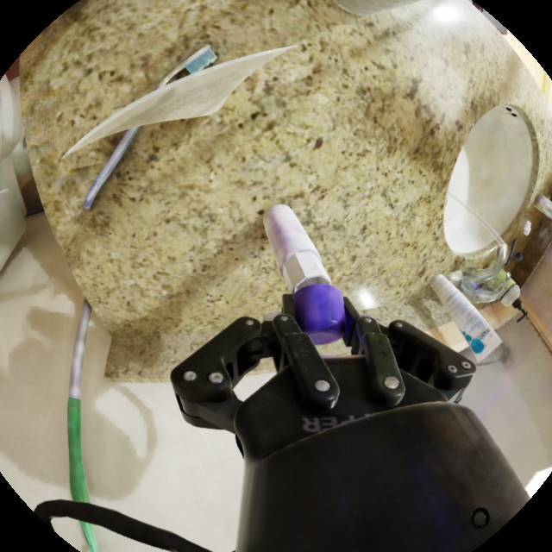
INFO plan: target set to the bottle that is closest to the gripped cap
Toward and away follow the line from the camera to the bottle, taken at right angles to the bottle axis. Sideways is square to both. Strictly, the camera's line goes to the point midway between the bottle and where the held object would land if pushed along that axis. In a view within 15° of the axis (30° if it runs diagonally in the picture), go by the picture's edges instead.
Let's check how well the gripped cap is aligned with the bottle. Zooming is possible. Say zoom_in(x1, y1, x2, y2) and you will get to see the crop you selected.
zoom_in(260, 250, 380, 370)
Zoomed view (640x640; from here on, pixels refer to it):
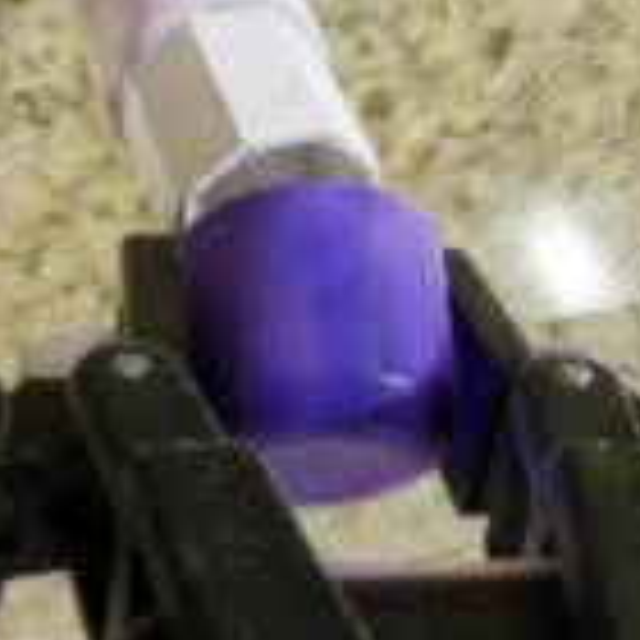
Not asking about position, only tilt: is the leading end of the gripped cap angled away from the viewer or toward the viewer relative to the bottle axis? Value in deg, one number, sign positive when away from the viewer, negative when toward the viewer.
-6
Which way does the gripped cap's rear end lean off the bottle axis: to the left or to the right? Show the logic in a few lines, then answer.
Leading end at x=303, y=250
30 mm back along its center line: x=319, y=462
If it were straight, that would be at x=385, y=432
The difference has a component of 73.0 px to the left
At about 8.33 px/mm, that's 73.0 / 8.33 = 8.8 mm
Its rear end leans asin(8.8 / 30) = 17° that way, so its leading end points to the right
=> left
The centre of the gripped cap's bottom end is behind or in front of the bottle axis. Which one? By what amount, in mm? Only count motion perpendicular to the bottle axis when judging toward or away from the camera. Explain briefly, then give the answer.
Leading end at x=303, y=250, bottle at x=277, y=217
Gap along the axis ≈ 6.4 mm
Pushed straight on, it lands at x=288, y=216
Its miss has a component of 3.6 px away from the viewer
Scale that way ≈ 4.67 px/mm
Offset = 3.6 / 4.67 = 0.8 mm
=> behind, 0.8 mm
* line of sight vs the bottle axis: 51°
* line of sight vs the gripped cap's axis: 60°
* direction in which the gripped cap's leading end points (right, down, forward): [0.02, -0.81, 0.58]
